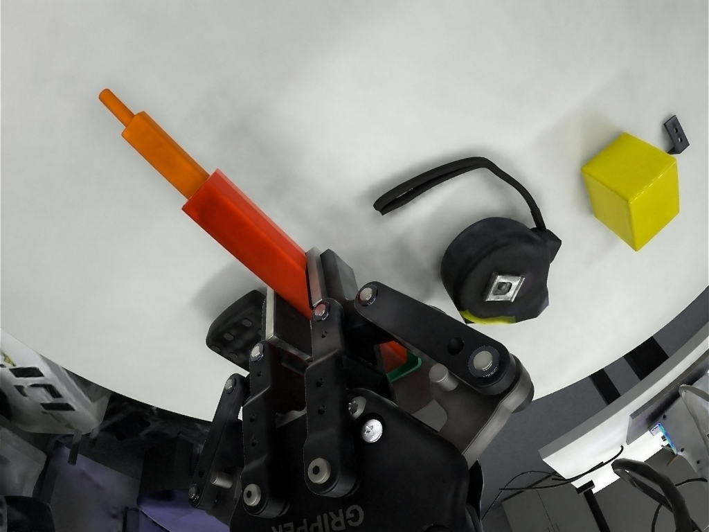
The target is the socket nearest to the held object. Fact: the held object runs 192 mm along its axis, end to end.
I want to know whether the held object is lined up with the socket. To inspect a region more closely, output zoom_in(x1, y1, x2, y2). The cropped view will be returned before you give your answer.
zoom_in(340, 320, 440, 420)
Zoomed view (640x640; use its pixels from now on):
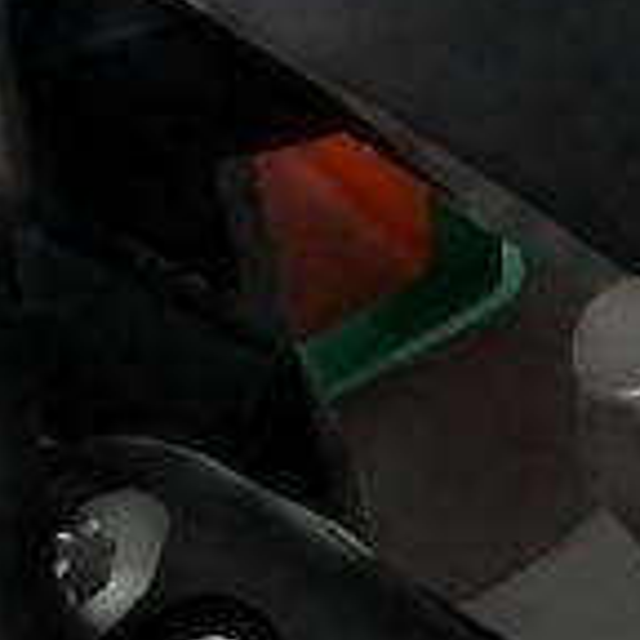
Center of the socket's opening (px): [377, 249]
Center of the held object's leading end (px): [332, 245]
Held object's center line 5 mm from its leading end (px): [300, 218]
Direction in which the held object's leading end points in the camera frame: [0.62, 0.62, 0.48]
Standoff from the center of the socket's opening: 2.5 mm
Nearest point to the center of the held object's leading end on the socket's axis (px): [362, 238]
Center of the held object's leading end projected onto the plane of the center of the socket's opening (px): [347, 257]

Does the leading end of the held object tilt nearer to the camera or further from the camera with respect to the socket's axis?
Nearer

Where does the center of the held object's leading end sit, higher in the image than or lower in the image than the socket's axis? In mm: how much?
Lower, 2.1 mm

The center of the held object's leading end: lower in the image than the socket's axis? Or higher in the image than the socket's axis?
Lower

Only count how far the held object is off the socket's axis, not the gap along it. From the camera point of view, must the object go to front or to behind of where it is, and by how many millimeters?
To front, 2.2 mm

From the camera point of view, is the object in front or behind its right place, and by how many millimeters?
Behind, 2.2 mm
